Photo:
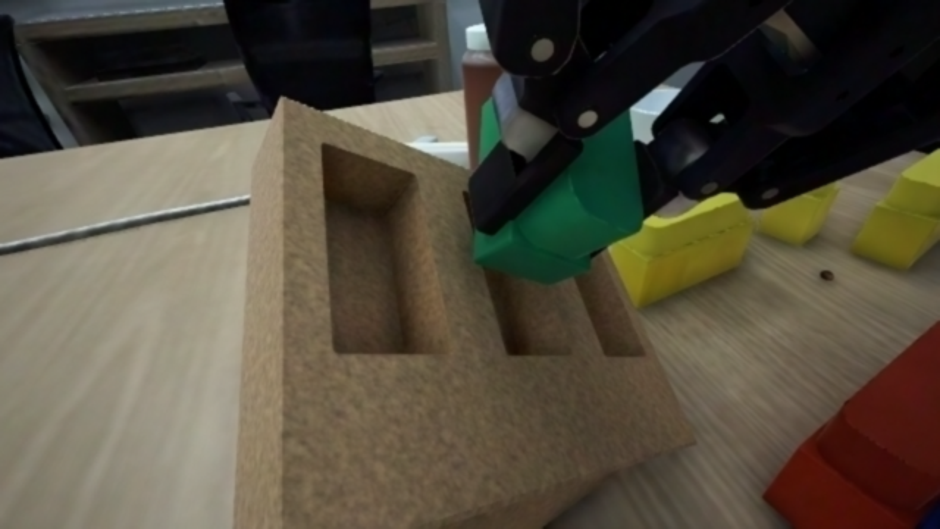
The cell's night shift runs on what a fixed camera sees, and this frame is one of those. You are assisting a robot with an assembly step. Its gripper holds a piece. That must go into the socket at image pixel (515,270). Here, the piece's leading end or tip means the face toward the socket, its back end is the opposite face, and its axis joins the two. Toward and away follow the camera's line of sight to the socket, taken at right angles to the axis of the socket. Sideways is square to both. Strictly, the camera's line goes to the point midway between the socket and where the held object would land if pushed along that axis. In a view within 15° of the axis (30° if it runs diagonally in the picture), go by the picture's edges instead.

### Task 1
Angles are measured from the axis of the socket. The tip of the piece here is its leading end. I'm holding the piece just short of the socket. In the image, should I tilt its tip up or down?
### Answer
Down
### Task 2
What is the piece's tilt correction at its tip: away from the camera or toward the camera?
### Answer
The tip needs 14.3° toward the camera.
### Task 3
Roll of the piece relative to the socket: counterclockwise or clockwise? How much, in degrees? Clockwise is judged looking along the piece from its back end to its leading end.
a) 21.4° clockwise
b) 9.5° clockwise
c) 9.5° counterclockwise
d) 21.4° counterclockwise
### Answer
b
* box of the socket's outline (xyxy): [461, 189, 573, 356]
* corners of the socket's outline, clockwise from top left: (461, 189), (521, 210), (573, 356), (506, 355)
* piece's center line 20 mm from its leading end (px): (554, 164)
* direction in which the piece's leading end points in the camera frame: [-0.53, 0.30, 0.79]
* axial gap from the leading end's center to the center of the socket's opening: 14 mm
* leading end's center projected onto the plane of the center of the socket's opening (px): (489, 216)
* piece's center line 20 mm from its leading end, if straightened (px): (556, 154)
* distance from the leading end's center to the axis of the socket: 23 mm
